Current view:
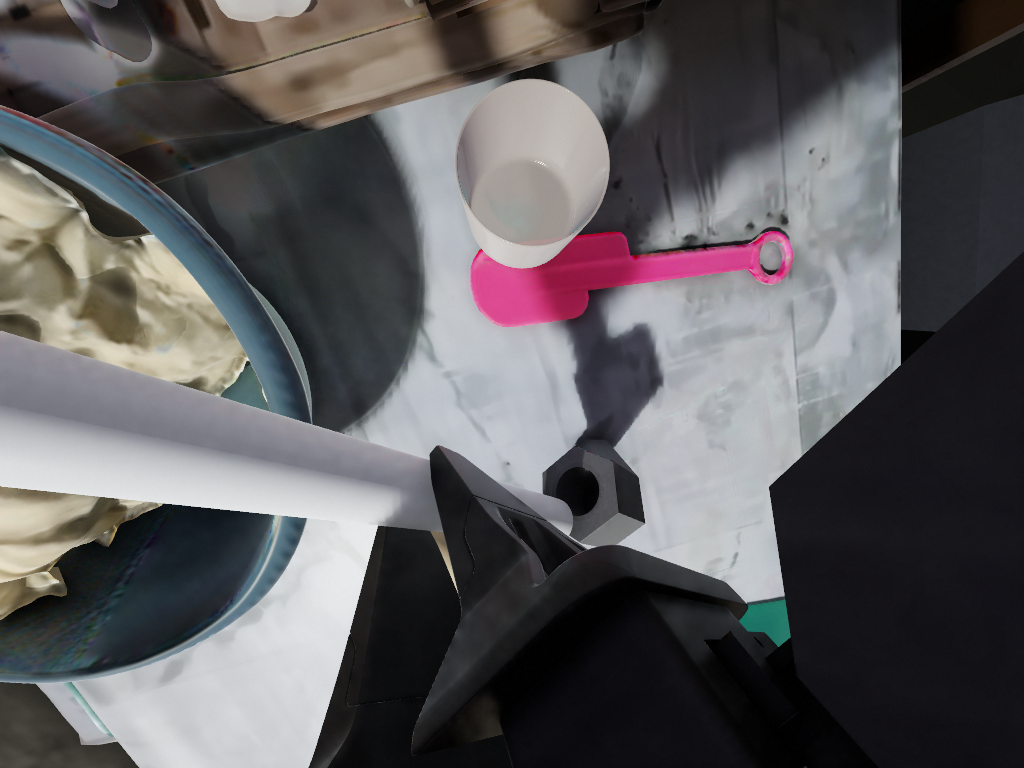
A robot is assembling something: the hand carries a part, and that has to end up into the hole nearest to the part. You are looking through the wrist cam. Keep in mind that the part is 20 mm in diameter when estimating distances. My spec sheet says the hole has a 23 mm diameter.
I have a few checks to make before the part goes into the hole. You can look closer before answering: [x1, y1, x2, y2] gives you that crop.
[490, 410, 660, 580]
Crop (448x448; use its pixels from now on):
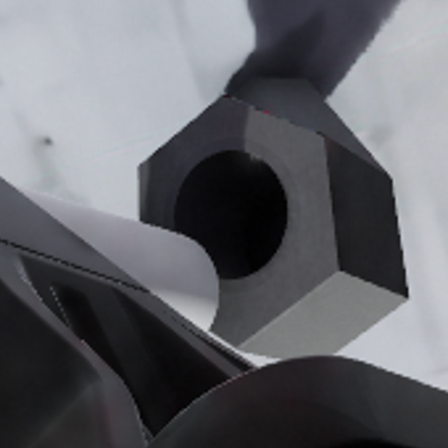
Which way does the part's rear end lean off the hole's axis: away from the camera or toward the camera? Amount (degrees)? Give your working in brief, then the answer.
Leading end at (169, 291)
10 mm back along its center line: (141, 285)
If it were straight, that would be at (139, 283)
The difference has a component of 2.1 px toward the camera
At about 4.98 px/mm, that's 2.1 / 4.98 = 0.4 mm
Its rear end leans asin(0.4 / 10) = 2° that way, so its leading end points away from the camera
=> Toward, 2°
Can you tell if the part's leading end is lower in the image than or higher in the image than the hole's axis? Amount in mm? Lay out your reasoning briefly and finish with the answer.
Leading end at (169, 291), hole at (228, 213)
Gap along the axis ≈ 3.2 mm
Pushed straight in, it lands at (178, 293)
Its miss has a component of 92.8 px down in the image
Scale that way ≈ 5.7 px/mm
Offset = 92.8 / 5.7 = 16.3 mm
=> Lower, 16.3 mm
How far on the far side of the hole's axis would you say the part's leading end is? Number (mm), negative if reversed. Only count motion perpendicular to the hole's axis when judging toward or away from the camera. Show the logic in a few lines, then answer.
Leading end at (169, 291), hole at (228, 213)
Gap along the axis ≈ 3.2 mm
Pushed straight in, it lands at (178, 293)
Its miss has a component of 27.6 px away from the camera
Scale that way ≈ 4.89 px/mm
Offset = 27.6 / 4.89 = 5.6 mm
=> +5.6
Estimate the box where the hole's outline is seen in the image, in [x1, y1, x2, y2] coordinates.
[174, 150, 287, 279]
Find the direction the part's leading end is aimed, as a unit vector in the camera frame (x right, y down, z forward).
[0.58, 0.39, 0.72]
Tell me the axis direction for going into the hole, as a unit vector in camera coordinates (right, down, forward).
[0.60, 0.41, 0.69]
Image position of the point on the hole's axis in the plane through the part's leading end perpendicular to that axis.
(220, 209)
